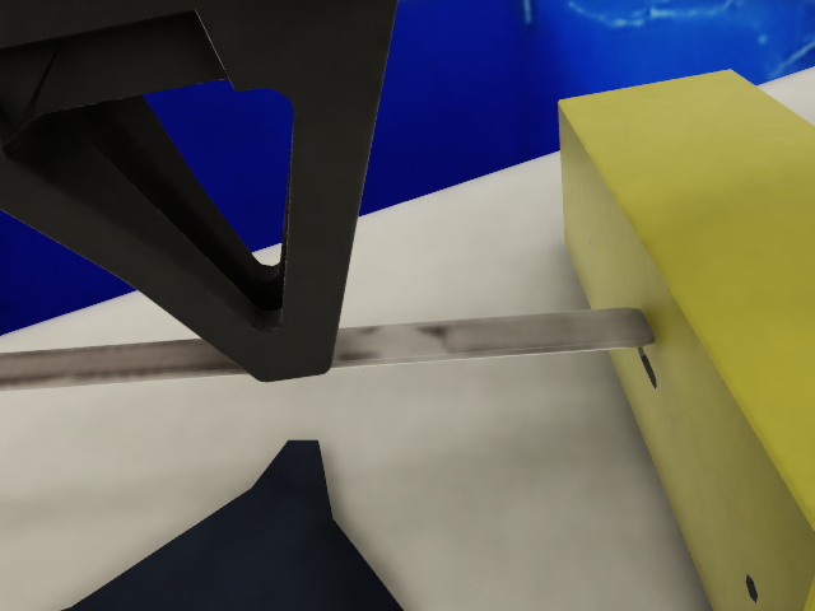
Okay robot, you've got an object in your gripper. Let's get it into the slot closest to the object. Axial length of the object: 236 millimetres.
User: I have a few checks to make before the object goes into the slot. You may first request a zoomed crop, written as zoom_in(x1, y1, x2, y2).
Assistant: zoom_in(480, 210, 710, 440)
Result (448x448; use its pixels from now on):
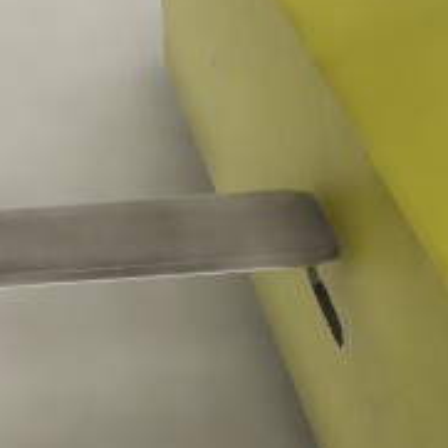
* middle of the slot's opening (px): [323, 299]
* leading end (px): [324, 224]
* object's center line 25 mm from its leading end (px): [74, 242]
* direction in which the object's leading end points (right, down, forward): [1.00, -0.07, -0.04]
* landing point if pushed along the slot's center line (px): [327, 224]

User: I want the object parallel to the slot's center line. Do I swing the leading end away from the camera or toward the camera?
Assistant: toward

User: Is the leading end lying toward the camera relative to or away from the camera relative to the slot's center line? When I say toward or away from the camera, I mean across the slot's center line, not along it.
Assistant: toward

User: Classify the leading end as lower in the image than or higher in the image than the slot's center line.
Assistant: higher

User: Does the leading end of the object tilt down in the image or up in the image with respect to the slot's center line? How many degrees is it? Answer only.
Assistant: down, 4°
